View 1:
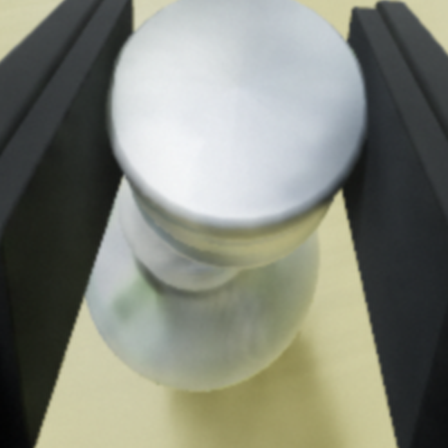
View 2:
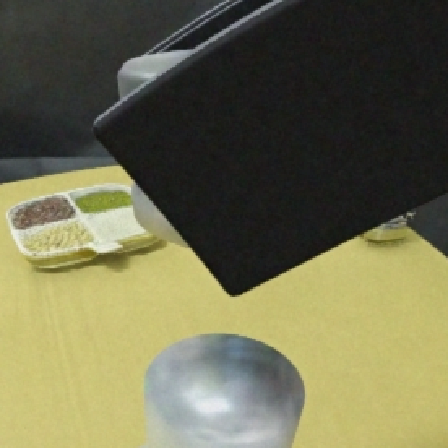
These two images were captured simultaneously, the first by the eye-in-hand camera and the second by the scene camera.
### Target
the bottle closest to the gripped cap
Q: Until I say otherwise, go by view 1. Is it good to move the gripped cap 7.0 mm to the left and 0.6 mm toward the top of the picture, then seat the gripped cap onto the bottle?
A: No. Tilt the gripped cap's upper end 3° toward the bottom of the picture, pivoting on its leading end. Then make that move, and guide it straight on.
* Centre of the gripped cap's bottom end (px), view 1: (233, 158)
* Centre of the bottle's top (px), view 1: (192, 197)
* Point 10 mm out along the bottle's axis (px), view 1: (190, 184)
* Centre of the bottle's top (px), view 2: (225, 383)
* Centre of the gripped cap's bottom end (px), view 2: (235, 211)
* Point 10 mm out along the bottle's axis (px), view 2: (230, 336)
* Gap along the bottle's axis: 27.5 mm
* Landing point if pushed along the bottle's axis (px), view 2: (223, 356)
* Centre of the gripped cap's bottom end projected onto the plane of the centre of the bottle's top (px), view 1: (230, 201)

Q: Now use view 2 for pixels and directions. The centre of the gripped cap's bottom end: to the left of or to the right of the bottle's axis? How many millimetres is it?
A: Left, 0.8 mm

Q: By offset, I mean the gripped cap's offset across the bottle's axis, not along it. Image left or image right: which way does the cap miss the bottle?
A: Image left
